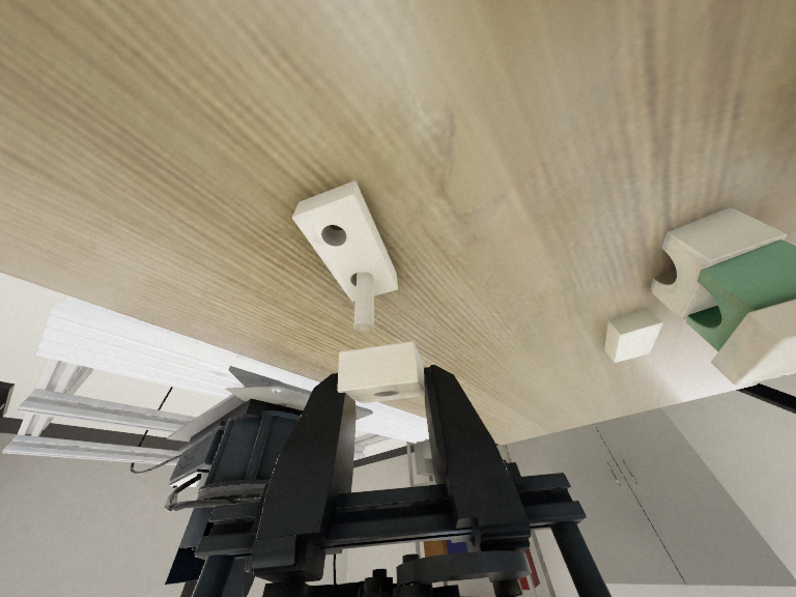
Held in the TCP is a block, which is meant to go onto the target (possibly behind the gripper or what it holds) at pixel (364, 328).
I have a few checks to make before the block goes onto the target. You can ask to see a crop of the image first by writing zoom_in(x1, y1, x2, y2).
zoom_in(300, 290, 440, 430)
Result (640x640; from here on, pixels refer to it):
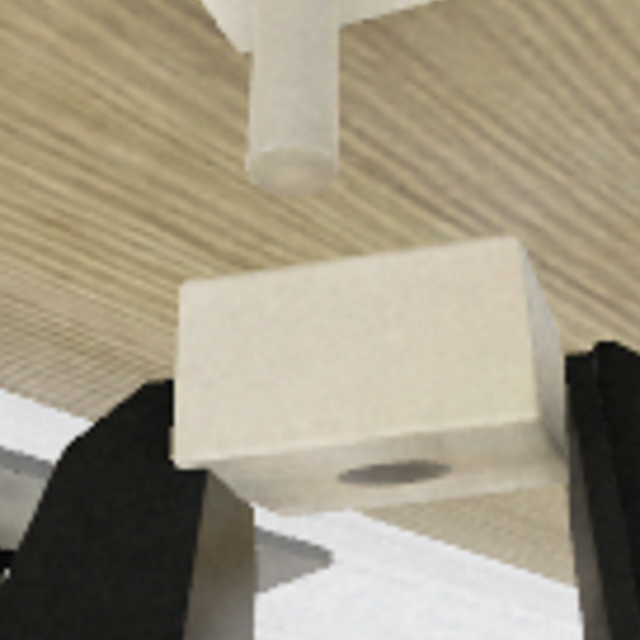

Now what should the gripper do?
Tilt the block's back end 11° to the near side, pivoting on its leading end. Shift the block 9 mm left and 3 mm to the near side. Then guide it straight on.

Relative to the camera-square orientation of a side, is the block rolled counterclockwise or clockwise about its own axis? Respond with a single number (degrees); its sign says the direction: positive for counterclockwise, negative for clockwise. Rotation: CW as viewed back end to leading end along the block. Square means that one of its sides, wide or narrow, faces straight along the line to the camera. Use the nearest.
13

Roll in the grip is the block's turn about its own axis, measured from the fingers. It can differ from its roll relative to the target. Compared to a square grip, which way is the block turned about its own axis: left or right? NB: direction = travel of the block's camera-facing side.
Left
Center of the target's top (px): (293, 173)
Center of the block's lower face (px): (385, 307)
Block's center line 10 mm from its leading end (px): (391, 416)
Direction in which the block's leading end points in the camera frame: [-0.08, -0.85, 0.53]
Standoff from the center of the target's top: 13 mm
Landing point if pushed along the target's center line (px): (380, 190)
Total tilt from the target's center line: 11°
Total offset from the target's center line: 9 mm
